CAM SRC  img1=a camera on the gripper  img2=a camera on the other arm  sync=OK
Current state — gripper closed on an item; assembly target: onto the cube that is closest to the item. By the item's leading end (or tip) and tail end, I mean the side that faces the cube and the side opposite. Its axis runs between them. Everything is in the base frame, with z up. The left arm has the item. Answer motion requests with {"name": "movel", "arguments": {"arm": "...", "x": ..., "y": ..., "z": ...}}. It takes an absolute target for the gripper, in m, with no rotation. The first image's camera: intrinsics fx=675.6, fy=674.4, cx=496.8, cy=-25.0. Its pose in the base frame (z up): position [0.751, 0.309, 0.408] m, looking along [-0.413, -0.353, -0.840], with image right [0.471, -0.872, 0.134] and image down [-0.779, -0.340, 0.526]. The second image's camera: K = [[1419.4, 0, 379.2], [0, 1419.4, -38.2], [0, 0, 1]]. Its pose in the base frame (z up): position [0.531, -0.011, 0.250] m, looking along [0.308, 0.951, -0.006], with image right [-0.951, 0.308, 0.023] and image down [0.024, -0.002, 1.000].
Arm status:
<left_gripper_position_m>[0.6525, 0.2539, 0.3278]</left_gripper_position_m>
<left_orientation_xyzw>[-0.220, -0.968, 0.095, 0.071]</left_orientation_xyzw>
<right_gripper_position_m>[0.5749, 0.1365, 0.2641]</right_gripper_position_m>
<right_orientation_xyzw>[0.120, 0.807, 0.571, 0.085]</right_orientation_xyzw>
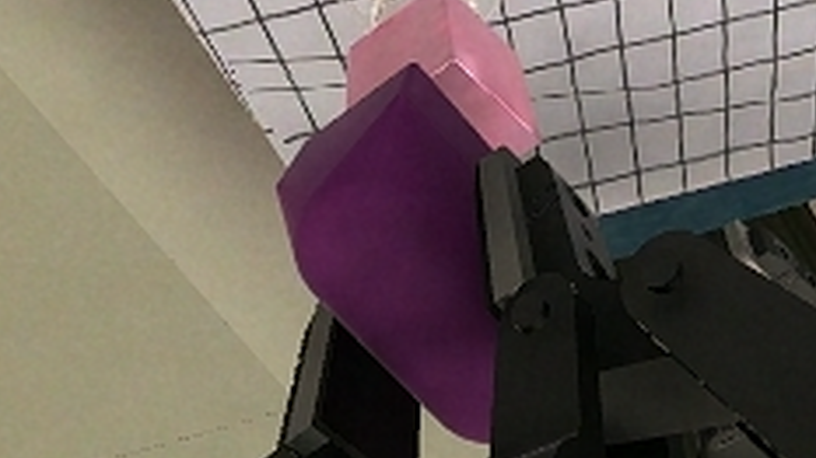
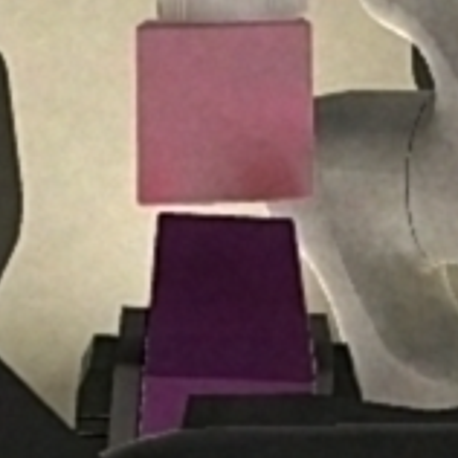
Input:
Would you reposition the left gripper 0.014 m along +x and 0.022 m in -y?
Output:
{"name": "movel", "arguments": {"arm": "left", "x": 0.6665, "y": 0.2319, "z": 0.3278}}
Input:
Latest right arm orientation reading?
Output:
[0.120, 0.807, 0.571, 0.085]
